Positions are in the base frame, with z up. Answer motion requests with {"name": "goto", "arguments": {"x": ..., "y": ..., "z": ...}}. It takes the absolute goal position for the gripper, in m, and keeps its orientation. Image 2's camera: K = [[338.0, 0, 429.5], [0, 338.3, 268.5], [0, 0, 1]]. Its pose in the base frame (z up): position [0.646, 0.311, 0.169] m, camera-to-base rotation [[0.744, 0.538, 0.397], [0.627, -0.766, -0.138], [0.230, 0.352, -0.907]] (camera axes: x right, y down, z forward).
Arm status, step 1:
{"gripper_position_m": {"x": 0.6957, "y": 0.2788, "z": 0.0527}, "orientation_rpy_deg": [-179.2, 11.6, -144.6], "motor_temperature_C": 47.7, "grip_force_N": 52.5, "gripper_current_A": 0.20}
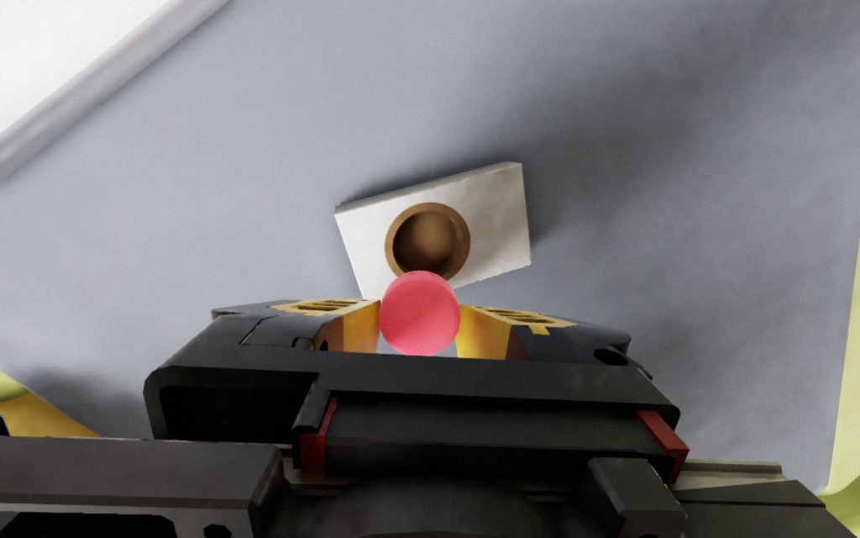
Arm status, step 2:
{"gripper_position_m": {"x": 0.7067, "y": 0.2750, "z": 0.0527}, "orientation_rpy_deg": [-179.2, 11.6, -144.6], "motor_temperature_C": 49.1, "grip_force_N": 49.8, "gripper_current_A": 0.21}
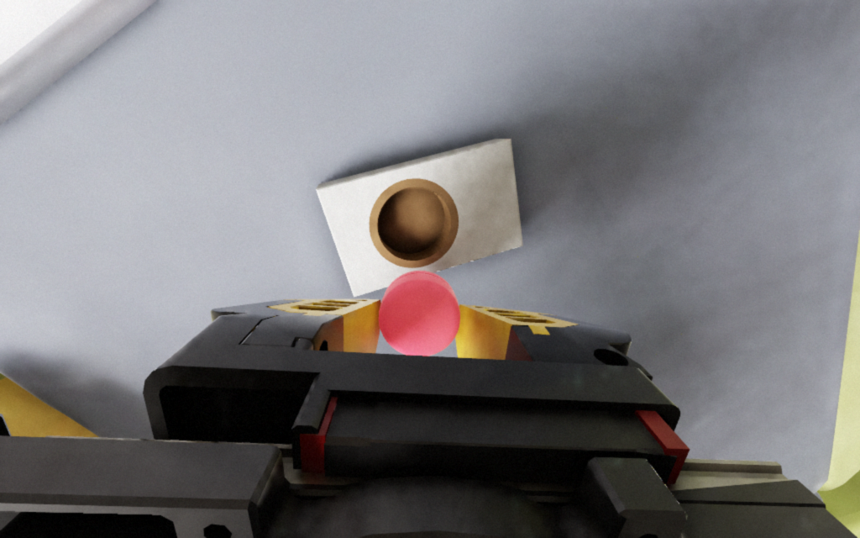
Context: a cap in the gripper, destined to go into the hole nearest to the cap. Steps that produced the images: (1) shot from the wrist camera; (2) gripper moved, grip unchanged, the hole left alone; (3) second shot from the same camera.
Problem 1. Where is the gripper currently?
{"x": 0.7067, "y": 0.2750, "z": 0.0527}

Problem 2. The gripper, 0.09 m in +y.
{"name": "goto", "arguments": {"x": 0.7067, "y": 0.3650, "z": 0.0527}}
